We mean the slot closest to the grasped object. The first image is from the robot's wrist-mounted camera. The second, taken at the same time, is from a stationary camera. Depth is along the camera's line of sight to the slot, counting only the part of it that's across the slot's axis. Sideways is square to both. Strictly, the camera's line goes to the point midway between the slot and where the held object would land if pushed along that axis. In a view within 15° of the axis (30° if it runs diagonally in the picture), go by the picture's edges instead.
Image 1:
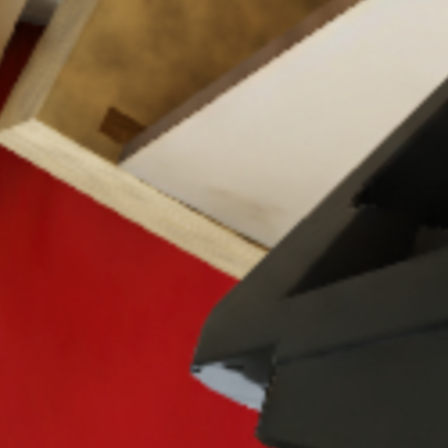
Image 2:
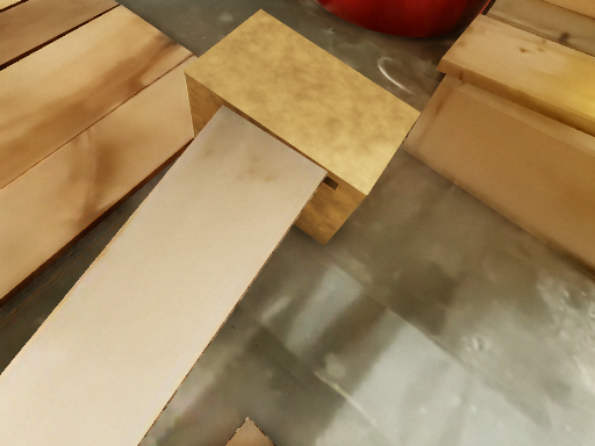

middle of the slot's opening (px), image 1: [217, 184]

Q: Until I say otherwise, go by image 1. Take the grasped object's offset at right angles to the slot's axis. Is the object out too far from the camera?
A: Yes

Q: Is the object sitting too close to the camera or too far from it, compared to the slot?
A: Too far
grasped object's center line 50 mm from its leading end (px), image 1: [335, 163]

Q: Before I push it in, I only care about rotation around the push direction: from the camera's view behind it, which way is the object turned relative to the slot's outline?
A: Counterclockwise
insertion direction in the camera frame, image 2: [0.54, -0.73, 0.42]
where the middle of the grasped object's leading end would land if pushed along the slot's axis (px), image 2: [275, 138]
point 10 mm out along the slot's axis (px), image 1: [232, 183]
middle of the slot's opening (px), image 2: [285, 152]
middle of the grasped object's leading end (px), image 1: [232, 217]
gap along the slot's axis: 0.5 mm

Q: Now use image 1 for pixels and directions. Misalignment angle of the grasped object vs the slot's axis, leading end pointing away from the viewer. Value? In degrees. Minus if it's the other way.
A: -4
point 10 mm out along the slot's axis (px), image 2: [272, 167]

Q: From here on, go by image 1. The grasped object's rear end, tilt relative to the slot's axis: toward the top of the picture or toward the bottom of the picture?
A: up

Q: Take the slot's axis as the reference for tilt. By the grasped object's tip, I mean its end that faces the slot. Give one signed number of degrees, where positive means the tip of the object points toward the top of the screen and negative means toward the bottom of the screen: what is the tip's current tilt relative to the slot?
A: -10
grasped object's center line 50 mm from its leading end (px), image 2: [202, 236]
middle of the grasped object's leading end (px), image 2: [275, 139]
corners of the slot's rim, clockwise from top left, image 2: [235, 113], [339, 184], [335, 190], [235, 122]
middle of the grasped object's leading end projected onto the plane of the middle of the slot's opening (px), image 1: [231, 217]

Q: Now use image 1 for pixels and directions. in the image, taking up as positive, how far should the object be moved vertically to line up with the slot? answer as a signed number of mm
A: +6.7 mm

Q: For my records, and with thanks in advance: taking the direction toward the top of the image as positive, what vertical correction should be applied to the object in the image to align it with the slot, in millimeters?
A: +6.7 mm

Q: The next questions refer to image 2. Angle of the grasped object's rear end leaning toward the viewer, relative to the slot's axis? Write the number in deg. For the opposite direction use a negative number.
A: -9

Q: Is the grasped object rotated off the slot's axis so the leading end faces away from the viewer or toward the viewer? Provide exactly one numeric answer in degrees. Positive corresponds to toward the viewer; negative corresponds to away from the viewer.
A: 9
